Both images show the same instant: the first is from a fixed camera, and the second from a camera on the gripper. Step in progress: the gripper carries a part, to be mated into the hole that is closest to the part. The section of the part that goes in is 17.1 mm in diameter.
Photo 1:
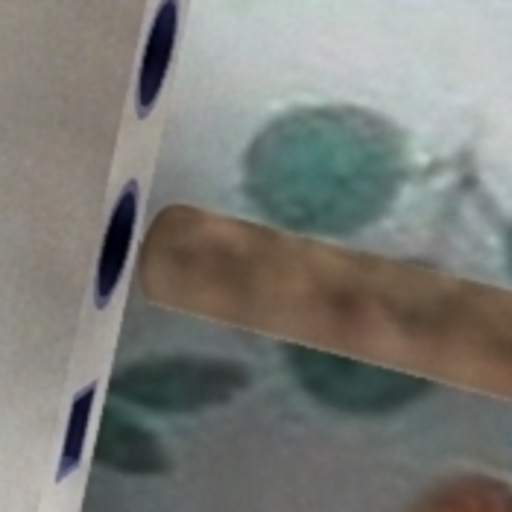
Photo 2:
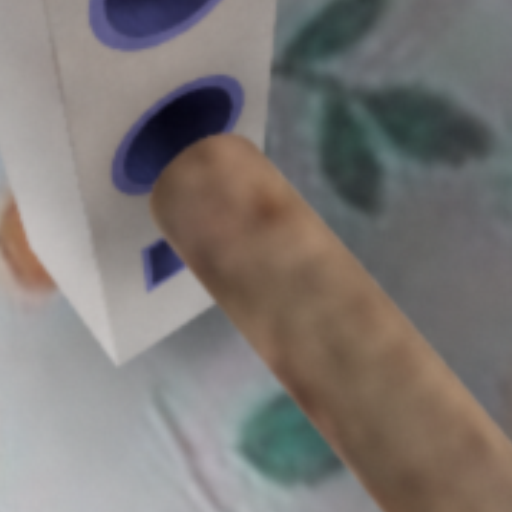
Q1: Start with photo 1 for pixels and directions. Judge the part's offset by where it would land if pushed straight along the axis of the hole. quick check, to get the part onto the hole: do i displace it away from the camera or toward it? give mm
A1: away from the camera, 2 mm

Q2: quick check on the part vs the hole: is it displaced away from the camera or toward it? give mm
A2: toward the camera, 2 mm

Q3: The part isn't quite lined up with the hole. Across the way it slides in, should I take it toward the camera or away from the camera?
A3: away
